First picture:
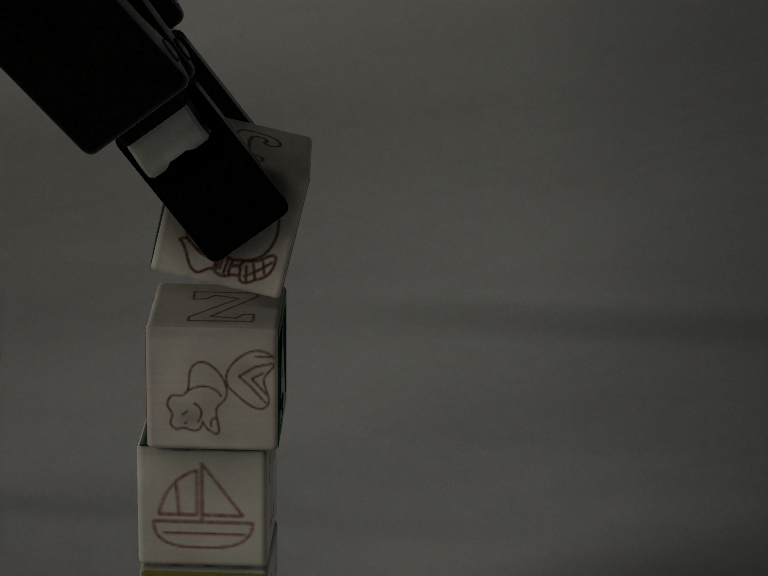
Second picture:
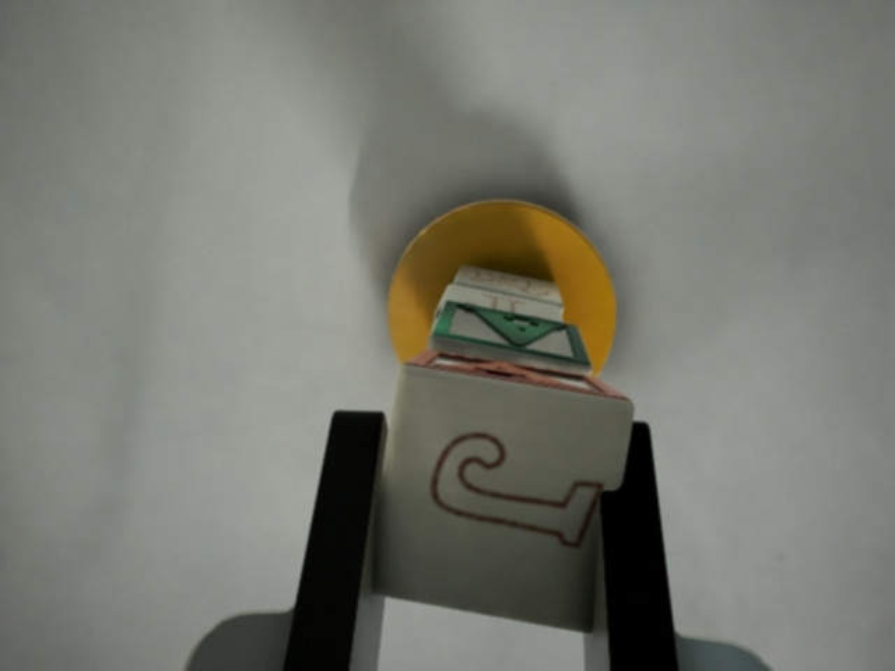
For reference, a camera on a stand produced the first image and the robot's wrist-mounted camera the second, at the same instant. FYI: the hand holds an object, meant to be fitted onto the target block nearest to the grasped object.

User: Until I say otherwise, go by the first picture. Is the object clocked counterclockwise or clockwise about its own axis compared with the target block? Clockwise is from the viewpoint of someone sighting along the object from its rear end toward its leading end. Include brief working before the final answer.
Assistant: Across its leading end, its midline runs from (153, 248) to (281, 277)
Matched to the target block, that would run from (153, 247) to (281, 278)
So it's rolled about 2° counterclockwise
=> counterclockwise

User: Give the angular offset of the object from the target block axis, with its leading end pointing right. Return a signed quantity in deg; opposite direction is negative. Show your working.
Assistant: Leading end at (217, 263)
30 mm back along its center line: (246, 141)
If it were straight, that would be at (216, 138)
The difference has a component of 30.2 px right
At about 4.42 px/mm, that's 30.2 / 4.42 = 6.8 mm
Its rear end leans asin(6.8 / 30) = 13° that way, so its leading end points left
=> -13

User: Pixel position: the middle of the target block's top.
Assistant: (216, 305)

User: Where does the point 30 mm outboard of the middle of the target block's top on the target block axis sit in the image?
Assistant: (215, 181)

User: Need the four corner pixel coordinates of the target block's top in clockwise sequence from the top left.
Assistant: (157, 280), (287, 283), (278, 330), (143, 327)

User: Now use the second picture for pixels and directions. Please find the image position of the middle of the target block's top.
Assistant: (494, 428)

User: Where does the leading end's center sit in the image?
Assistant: (496, 451)

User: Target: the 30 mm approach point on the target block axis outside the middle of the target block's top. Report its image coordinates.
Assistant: (489, 510)

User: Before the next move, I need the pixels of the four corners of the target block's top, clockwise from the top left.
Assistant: (427, 333), (595, 366), (558, 517), (401, 485)

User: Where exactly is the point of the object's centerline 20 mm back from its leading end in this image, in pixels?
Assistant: (496, 480)

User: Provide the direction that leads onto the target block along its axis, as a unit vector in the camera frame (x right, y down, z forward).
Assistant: [0.09, -0.26, 0.96]

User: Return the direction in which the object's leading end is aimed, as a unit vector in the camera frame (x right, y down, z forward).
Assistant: [0.06, -0.04, 1.00]

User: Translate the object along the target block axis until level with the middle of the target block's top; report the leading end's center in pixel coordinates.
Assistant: (497, 426)

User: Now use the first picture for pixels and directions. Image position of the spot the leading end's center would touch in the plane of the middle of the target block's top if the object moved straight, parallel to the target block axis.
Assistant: (218, 305)
